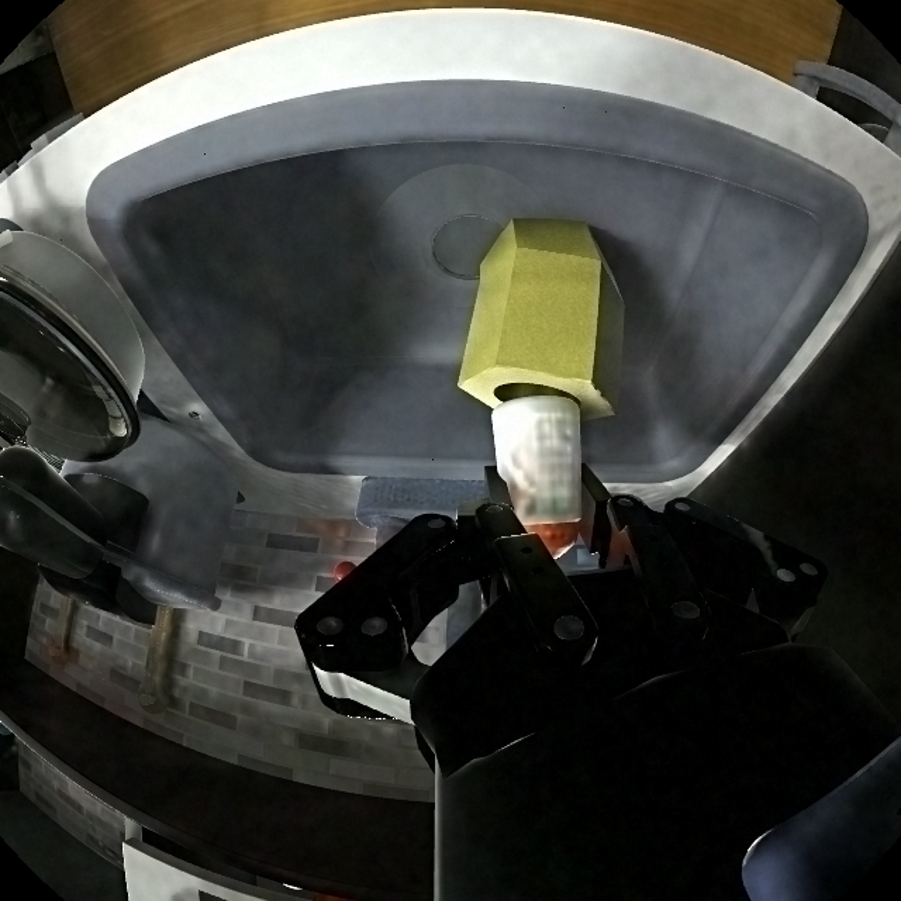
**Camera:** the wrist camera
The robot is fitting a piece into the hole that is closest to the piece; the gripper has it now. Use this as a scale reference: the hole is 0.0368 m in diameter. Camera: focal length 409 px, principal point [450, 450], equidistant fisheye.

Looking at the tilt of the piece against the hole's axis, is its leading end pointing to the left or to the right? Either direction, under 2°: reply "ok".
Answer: left
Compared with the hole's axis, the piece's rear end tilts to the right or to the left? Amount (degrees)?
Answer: right, 14°
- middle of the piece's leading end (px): [534, 406]
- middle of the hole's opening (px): [537, 399]
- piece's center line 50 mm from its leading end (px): [542, 533]
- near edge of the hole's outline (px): [540, 384]
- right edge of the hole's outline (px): [581, 407]
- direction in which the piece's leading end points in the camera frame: [-0.03, -0.98, 0.17]
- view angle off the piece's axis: 75°
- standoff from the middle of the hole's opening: 3.8 mm
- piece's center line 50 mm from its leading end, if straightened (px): [512, 531]
